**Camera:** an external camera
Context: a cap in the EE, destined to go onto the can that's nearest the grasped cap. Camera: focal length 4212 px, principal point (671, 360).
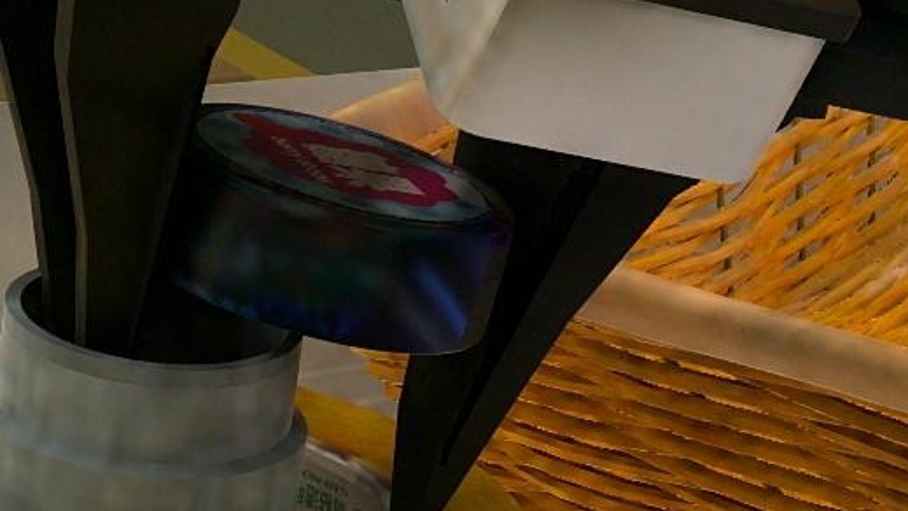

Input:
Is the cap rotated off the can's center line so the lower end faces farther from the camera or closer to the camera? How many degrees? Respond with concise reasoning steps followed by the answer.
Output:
Lower end at (307, 283)
10 mm back along its center line: (328, 214)
If it were straight, that would be at (317, 214)
The difference has a component of 1.8 px farther from the camera
At about 2.51 px/mm, that's 1.8 / 2.51 = 0.7 mm
Its tail end leans asin(0.7 / 10) = 4° that way, so its lower end points closer to the camera
Final answer: 4° closer
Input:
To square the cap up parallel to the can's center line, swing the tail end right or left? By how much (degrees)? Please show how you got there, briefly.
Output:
Lower end at (307, 283)
10 mm back along its center line: (328, 214)
If it were straight, that would be at (317, 214)
The difference has a component of 10.9 px right
At about 7.49 px/mm, that's 10.9 / 7.49 = 1.5 mm
Its tail end leans asin(1.5 / 10) = 9° that way, so its lower end points left
Final answer: 9° left
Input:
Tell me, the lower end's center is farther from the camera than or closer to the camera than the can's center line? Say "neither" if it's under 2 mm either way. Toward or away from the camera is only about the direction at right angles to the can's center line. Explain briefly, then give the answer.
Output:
Lower end at (307, 283), can at (155, 312)
Gap along the axis ≈ 4.6 mm
Pushed straight on, it lands at (303, 315)
Its miss has a component of 16.1 px farther from the camera
Scale that way ≈ 2.68 px/mm
Offset = 16.1 / 2.68 = 6.0 mm
Final answer: Farther
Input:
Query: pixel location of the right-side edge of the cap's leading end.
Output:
(483, 331)
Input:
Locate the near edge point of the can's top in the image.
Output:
(145, 368)
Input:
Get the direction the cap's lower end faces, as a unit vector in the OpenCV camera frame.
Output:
[-0.29, 0.92, 0.27]
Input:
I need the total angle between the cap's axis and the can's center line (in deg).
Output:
9
